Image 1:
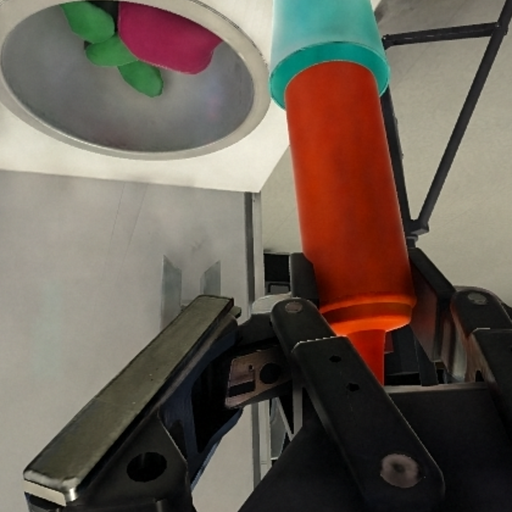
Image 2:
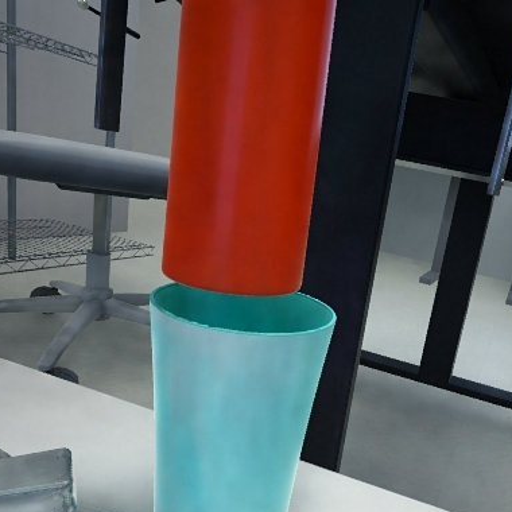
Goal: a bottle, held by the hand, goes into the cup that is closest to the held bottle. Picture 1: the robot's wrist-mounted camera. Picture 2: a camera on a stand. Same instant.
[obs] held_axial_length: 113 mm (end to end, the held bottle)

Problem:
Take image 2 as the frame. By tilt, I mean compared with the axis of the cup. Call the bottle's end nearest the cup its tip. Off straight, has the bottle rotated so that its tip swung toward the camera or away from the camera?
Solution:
Toward the camera

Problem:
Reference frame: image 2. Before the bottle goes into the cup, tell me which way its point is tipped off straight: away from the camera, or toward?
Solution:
Toward

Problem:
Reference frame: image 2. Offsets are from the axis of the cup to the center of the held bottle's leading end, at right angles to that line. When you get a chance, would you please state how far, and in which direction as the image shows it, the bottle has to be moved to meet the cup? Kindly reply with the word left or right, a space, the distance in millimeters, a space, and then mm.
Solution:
right 4.3 mm

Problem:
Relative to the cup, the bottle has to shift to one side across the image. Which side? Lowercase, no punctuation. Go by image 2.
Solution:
right

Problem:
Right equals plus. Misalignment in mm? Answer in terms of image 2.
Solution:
-4.3 mm
